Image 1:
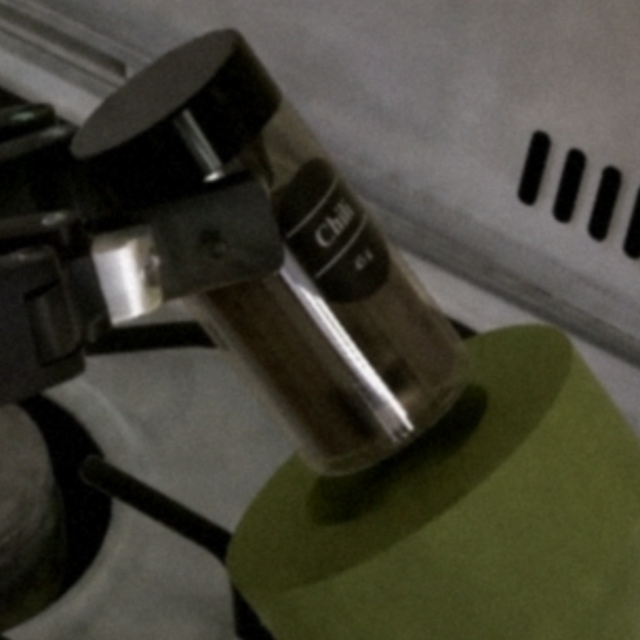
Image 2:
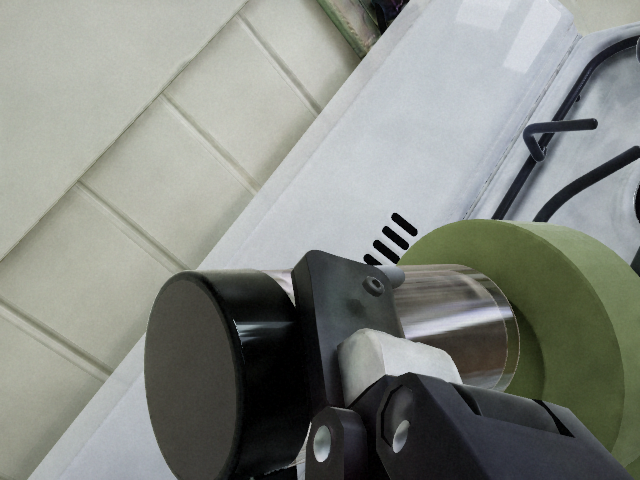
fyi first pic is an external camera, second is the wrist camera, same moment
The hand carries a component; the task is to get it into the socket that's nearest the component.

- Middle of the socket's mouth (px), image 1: (395, 454)
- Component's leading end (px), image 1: (394, 416)
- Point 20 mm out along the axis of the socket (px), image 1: (345, 385)
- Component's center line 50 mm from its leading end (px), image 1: (264, 240)
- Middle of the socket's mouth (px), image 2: (473, 360)
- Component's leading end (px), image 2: (458, 334)
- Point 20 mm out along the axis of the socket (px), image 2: (433, 369)
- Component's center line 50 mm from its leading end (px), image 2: (337, 354)
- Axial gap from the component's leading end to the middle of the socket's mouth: 11 mm
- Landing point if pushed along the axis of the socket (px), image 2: (479, 331)
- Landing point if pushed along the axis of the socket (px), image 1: (420, 452)
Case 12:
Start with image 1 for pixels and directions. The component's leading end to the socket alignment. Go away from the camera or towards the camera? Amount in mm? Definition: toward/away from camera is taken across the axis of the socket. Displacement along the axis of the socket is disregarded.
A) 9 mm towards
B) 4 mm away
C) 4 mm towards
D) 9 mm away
D
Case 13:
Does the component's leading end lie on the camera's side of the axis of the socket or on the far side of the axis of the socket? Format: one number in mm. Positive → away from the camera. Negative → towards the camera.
-9
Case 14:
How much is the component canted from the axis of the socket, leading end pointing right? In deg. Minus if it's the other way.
0
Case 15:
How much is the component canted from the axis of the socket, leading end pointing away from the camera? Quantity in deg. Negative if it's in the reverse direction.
0
